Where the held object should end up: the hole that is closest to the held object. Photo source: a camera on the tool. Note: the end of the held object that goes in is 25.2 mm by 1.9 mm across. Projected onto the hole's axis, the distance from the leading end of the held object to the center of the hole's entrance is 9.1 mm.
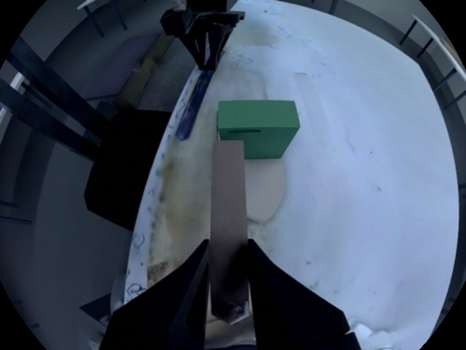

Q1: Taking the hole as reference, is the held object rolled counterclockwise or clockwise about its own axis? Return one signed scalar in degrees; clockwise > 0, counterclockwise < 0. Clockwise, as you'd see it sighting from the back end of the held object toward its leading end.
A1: 1

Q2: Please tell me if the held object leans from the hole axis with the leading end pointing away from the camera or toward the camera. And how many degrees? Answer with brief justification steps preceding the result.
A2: If it were straight, the held object would be seen about 64° from end-on
It's seen about 54° from end-on
Its back end leans 64 - 54 = 10° toward the camera, so its leading end points away from the camera
=> away, 10°

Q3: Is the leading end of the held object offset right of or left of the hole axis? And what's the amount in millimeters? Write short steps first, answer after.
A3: Leading end at (228, 141), hole at (244, 131)
Gap along the axis ≈ 9.1 mm
Pushed straight in, it lands at (227, 131)
Its miss has a component of 16.6 px left
Scale that way ≈ 1.19 px/mm
Offset = 16.6 / 1.19 = 13.9 mm
=> left, 13.9 mm

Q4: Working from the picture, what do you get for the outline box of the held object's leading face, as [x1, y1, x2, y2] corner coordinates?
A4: [212, 140, 243, 142]

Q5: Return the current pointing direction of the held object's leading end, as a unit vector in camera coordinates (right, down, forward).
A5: [-0.02, -0.91, 0.42]

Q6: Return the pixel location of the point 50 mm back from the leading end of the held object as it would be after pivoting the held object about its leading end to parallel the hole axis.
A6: (229, 202)
